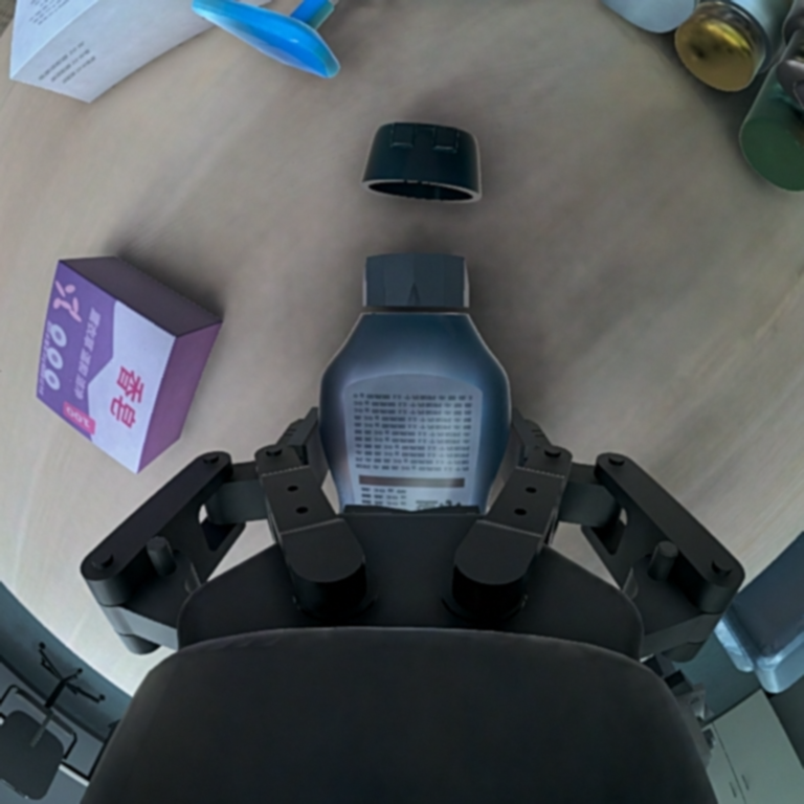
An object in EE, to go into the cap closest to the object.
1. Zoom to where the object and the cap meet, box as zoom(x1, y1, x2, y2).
zoom(210, 90, 690, 570)
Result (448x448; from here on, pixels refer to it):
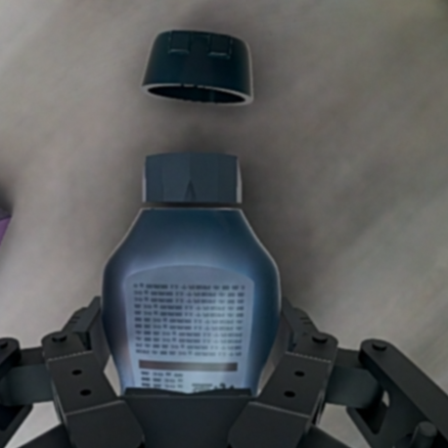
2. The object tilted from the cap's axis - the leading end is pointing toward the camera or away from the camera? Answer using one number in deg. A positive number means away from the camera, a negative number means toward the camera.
8
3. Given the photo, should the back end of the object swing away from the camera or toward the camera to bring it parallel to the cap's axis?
away
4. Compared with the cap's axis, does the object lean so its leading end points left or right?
left
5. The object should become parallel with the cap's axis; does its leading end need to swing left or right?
right
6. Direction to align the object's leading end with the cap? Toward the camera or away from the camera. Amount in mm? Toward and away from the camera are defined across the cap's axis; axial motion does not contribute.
Can't tell exactly from this view: somewhere between 3.0 mm toward and 7.0 mm away. I'd look again from closer, or from another side.
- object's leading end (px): [191, 158]
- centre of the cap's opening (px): [196, 95]
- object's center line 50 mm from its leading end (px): [190, 294]
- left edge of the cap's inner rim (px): [147, 91]
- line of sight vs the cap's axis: 81 degrees
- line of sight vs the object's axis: 83 degrees
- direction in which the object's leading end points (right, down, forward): [0.00, -0.97, -0.23]
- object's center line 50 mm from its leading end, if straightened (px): [178, 288]
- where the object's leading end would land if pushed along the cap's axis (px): [198, 95]
